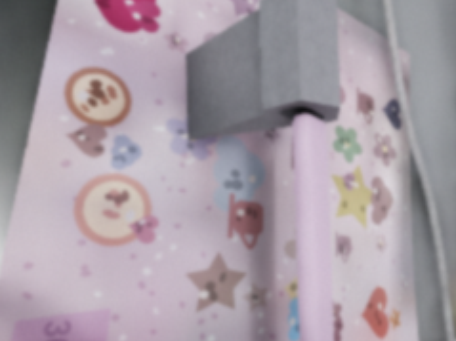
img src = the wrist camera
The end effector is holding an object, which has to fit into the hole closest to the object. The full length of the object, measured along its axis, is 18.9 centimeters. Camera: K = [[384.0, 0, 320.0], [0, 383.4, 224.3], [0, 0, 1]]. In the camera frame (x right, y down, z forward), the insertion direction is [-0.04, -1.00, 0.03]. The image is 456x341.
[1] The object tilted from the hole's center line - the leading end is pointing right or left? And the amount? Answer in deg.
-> Right, 1°
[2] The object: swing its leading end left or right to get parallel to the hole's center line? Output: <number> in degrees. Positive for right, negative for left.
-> -1
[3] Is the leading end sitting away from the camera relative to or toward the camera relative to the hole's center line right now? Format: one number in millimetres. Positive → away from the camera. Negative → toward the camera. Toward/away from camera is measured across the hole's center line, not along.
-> -3
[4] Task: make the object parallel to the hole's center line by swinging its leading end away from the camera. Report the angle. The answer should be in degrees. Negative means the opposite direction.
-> 0
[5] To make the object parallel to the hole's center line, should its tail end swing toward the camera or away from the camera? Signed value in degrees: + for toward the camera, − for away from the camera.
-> 0
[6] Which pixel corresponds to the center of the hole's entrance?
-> x=302, y=115
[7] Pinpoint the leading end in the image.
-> x=309, y=117
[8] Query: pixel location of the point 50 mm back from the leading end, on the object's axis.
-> x=313, y=257
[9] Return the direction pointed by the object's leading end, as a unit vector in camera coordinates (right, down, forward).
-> [-0.03, -1.00, 0.03]
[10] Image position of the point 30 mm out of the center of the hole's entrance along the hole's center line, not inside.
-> x=305, y=197
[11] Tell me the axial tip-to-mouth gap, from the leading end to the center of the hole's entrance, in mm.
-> 2 mm
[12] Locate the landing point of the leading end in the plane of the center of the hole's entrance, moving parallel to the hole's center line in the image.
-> x=309, y=112
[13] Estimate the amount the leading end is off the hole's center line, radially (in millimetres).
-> 4 mm
